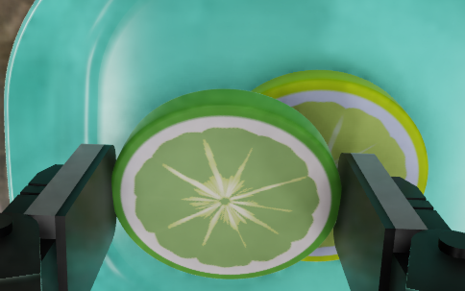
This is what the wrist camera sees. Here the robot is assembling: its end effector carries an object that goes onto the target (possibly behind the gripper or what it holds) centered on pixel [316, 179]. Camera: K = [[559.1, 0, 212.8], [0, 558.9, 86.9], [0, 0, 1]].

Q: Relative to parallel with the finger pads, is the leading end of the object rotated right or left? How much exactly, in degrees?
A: right, 1°
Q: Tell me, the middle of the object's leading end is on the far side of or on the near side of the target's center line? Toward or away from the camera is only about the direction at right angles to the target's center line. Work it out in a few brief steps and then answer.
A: Leading end at (226, 177), target at (316, 179)
Gap along the axis ≈ 5.1 mm
Pushed straight on, it lands at (227, 165)
Its miss has a component of 16.0 px to the near side
Scale that way ≈ 3.54 px/mm
Offset = 16.0 / 3.54 = 4.5 mm
=> near side
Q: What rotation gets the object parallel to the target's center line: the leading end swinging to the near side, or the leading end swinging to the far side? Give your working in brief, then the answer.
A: If it were straight, the object would be seen about 34° from end-on
It's seen about 40° from end-on
Its tail end leans 40 - 34 = 6° to the far side, so its leading end points to the near side
=> far side
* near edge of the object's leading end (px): (218, 86)
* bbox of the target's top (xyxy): [208, 80, 430, 263]
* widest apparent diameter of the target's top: 222 px
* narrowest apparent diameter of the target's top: 182 px
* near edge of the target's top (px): (317, 79)
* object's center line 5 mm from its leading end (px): (225, 191)
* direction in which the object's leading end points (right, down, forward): [0.06, -0.52, 0.85]
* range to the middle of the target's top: 13.7 cm
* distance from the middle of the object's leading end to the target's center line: 21.4 mm
